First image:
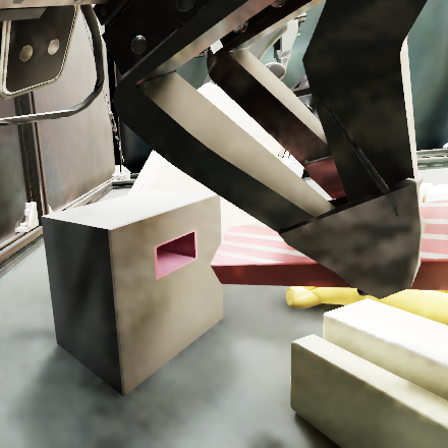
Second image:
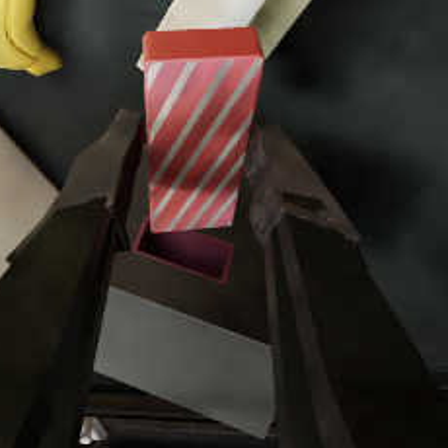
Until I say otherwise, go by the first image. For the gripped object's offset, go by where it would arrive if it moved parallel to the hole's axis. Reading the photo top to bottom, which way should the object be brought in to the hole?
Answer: Toward the bottom

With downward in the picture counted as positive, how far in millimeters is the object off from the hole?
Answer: -4 mm

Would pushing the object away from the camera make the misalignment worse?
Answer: No

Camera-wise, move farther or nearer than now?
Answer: Farther

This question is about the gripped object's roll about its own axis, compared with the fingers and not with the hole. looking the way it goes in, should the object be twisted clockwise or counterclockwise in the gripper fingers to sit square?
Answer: clockwise

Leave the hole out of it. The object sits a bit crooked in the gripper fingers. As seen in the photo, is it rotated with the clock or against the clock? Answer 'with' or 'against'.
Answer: against

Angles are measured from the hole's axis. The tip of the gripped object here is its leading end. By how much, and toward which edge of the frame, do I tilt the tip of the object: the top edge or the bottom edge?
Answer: 14° toward the top edge

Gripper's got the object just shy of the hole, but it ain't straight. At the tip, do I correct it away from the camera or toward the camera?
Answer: Toward

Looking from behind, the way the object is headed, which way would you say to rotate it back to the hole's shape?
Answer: Clockwise.
